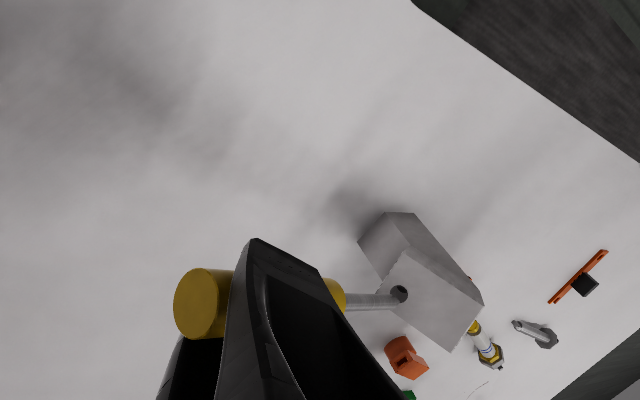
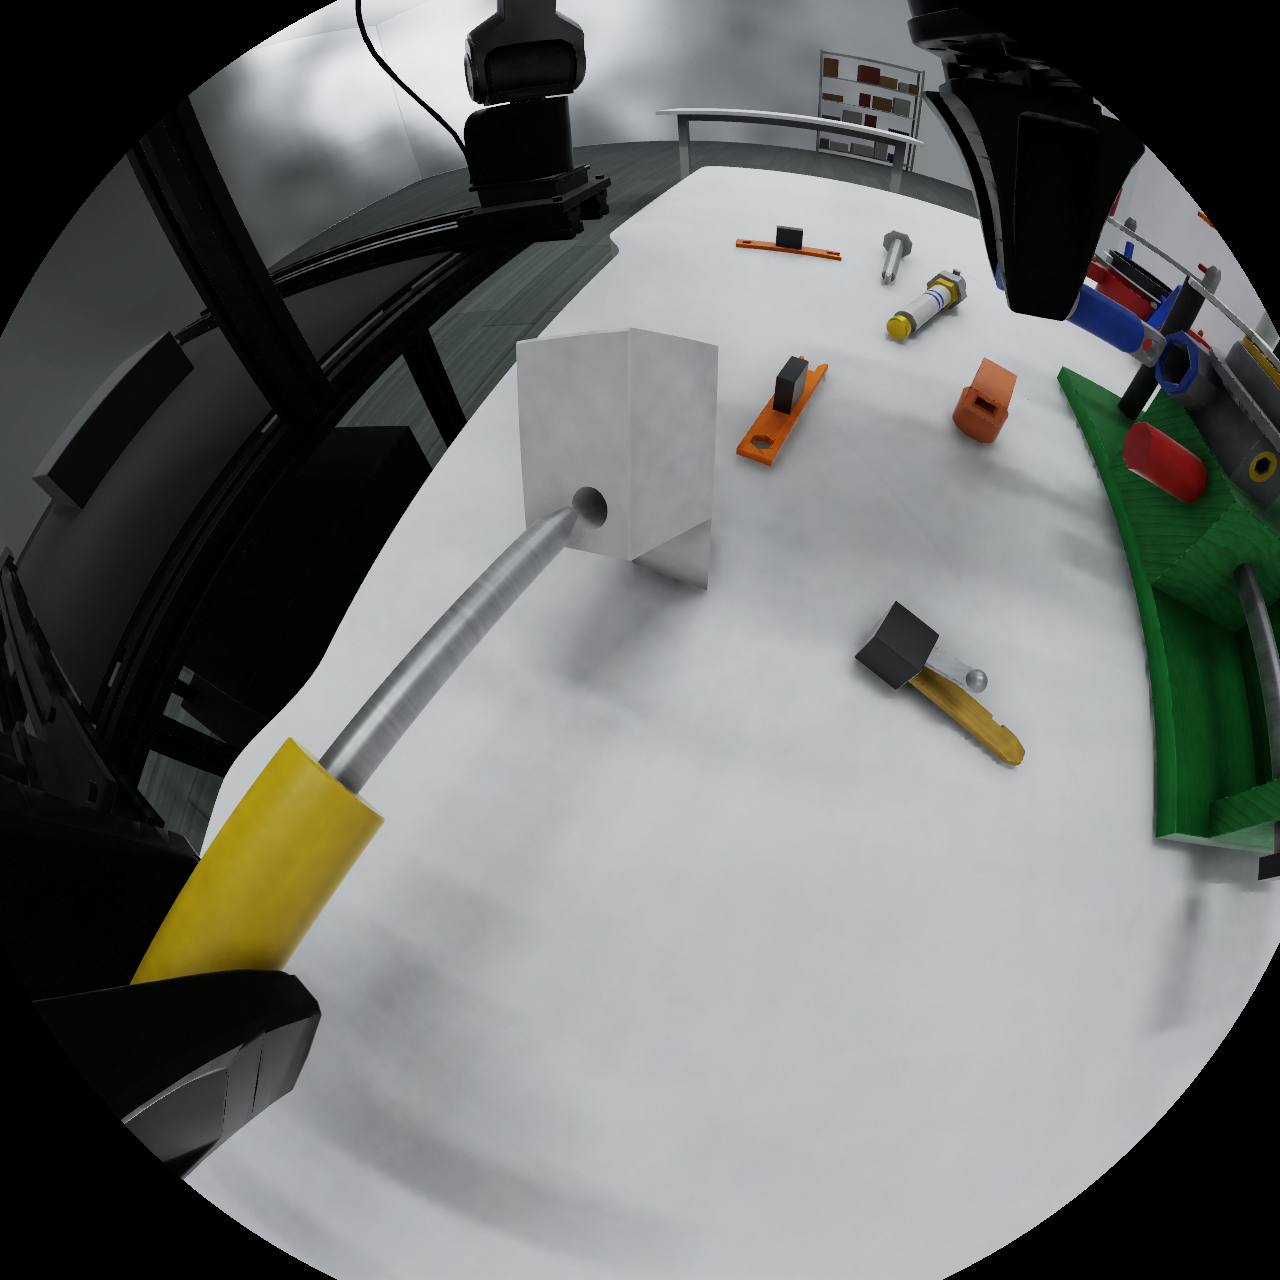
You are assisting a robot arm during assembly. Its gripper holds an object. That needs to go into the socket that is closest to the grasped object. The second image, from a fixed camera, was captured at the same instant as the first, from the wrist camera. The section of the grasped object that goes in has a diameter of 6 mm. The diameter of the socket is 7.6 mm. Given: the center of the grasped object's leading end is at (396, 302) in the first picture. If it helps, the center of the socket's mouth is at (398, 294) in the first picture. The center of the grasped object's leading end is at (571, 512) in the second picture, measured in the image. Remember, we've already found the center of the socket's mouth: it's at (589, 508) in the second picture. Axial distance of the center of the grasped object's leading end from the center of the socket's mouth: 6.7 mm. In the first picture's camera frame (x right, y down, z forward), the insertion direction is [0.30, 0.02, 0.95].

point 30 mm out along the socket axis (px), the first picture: (388, 310)
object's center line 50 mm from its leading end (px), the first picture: (327, 302)
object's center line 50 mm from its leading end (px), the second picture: (342, 772)
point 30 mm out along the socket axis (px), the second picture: (448, 563)
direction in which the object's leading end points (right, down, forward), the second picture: [0.47, -0.71, 0.53]
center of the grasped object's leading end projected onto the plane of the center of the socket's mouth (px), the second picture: (596, 503)
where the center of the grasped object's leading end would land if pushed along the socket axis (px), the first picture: (398, 298)
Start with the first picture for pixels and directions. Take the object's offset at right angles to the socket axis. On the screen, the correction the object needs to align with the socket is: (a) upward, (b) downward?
(a) upward
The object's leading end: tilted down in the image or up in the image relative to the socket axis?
down
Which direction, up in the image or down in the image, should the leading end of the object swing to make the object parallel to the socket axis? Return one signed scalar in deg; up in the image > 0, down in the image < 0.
+10
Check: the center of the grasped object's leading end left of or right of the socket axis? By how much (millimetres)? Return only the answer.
0.0 mm
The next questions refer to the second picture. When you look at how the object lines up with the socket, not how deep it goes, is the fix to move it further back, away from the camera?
Yes
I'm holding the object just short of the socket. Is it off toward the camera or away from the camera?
It's off toward the camera.
